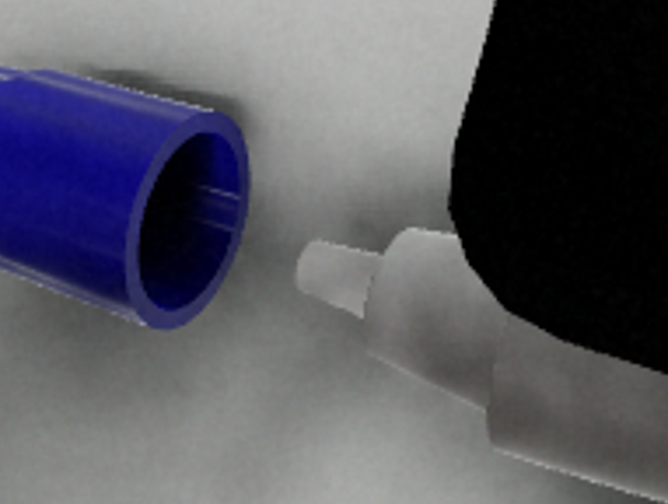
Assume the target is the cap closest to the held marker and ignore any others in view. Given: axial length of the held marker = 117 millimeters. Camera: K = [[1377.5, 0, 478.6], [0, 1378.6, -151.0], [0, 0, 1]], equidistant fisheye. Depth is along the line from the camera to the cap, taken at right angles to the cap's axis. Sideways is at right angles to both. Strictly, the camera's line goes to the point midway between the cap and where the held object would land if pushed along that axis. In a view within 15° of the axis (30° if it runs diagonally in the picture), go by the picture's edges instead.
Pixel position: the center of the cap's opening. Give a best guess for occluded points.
(191, 221)

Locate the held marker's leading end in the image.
(308, 265)

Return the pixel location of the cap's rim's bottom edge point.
(165, 310)

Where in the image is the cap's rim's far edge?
(232, 234)

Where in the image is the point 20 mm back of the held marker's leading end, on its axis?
(557, 343)

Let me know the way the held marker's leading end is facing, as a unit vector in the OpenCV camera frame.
[-0.91, -0.17, 0.37]

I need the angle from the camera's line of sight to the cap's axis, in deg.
61°

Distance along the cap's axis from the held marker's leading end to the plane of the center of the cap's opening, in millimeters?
11.7 mm

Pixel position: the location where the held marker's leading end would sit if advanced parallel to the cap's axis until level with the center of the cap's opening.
(178, 225)

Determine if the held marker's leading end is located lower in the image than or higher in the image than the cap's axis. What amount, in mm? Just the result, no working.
Lower, 0.6 mm

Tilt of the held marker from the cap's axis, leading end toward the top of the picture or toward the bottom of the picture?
Up

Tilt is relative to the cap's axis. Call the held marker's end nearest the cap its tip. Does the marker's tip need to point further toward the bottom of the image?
Yes
